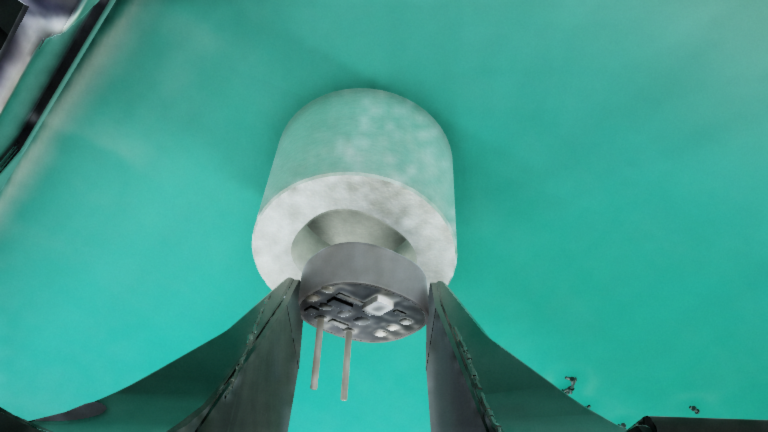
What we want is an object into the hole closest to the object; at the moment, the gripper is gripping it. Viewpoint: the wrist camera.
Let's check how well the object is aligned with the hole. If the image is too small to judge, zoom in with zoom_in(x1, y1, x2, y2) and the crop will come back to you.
zoom_in(220, 82, 570, 432)
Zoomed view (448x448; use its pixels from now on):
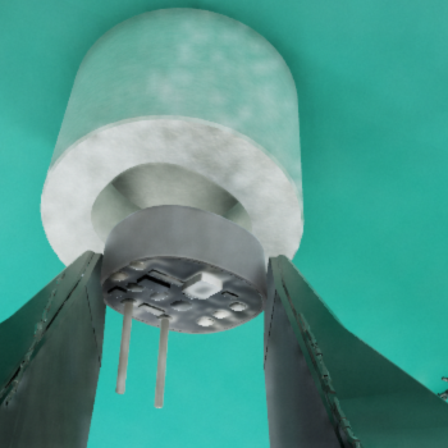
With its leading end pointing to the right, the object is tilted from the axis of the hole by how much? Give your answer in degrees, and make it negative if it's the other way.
-2
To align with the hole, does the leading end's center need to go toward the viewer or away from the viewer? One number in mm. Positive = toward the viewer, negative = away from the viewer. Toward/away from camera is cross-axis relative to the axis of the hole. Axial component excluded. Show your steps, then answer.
Leading end at (185, 243), hole at (171, 224)
Gap along the axis ≈ 7.4 mm
Pushed straight in, it lands at (188, 214)
Its miss has a component of 11.4 px toward the viewer
Scale that way ≈ 4.17 px/mm
Offset = 11.4 / 4.17 = 2.7 mm
Answer: -2.7
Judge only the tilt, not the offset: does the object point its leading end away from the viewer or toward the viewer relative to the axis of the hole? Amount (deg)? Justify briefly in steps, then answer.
Leading end at (185, 243)
20 mm back along its center line: (178, 352)
If it were straight, that would be at (177, 333)
The difference has a component of 23.0 px away from the viewer
At about 4.21 px/mm, that's 23.0 / 4.21 = 5.5 mm
Its tail end leans asin(5.5 / 20) = 16° that way, so its leading end points toward the viewer
Answer: 16° toward
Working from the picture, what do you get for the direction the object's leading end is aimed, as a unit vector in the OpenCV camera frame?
[0.04, -0.82, 0.57]
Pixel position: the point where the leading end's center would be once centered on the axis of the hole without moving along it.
(168, 253)
